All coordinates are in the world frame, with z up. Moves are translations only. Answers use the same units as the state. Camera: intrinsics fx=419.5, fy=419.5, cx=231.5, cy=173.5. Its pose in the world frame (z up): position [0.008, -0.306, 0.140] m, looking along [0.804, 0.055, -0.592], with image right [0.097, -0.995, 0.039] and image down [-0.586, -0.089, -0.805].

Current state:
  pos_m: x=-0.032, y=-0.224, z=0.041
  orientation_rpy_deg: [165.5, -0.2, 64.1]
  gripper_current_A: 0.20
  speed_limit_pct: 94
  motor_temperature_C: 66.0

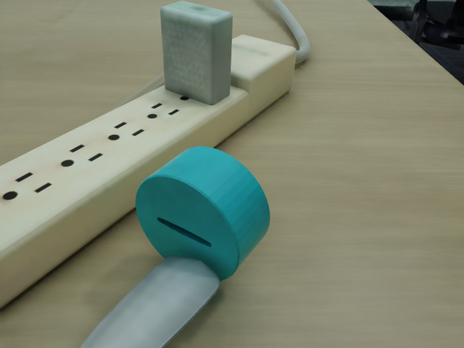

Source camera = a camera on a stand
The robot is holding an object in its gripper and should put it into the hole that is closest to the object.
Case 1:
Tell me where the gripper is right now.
x=-0.032, y=-0.224, z=0.041
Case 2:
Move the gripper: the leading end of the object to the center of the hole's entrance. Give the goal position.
x=-0.026, y=-0.217, z=0.049
